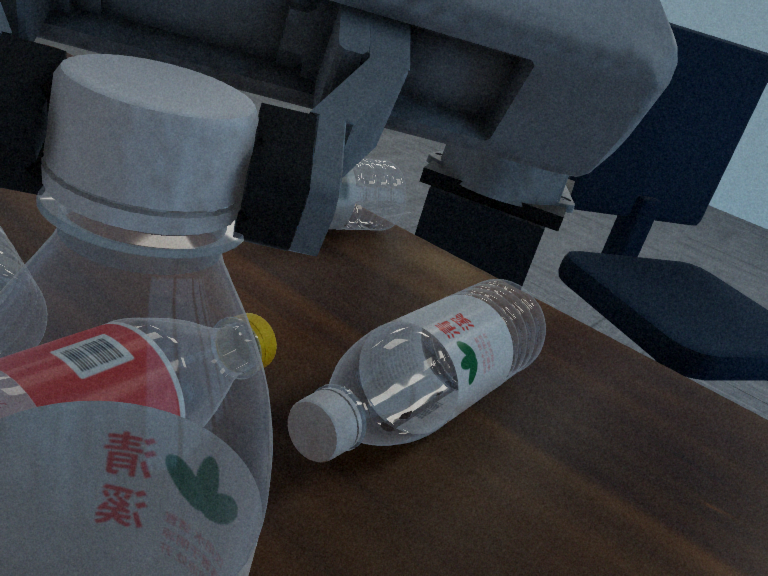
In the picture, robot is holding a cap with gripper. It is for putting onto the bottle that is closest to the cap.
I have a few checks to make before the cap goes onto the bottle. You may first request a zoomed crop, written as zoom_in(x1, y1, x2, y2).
zoom_in(0, 0, 400, 400)
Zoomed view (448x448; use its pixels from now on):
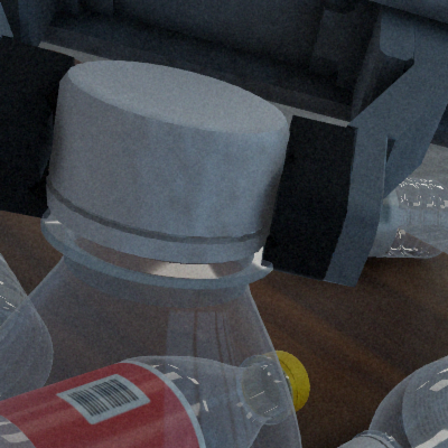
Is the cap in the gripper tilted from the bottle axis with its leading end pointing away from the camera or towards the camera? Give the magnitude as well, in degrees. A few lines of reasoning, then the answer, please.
If it were straight, the cap would be seen about 69° from end-on
It's seen about 68° from end-on
Its tail end leans 69 - 68 = 1° towards the camera, so its leading end points away from the camera
Final answer: Away, 1 degree
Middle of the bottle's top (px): (166, 225)
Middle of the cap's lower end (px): (162, 216)
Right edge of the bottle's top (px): (278, 245)
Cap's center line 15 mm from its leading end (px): (178, 116)
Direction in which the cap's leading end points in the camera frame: [-0.28, 0.87, 0.42]
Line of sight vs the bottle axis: 68 degrees
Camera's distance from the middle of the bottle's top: 13.1 cm
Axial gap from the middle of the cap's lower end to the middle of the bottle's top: 1.3 mm
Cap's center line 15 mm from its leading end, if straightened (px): (177, 115)
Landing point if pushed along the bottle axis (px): (161, 224)
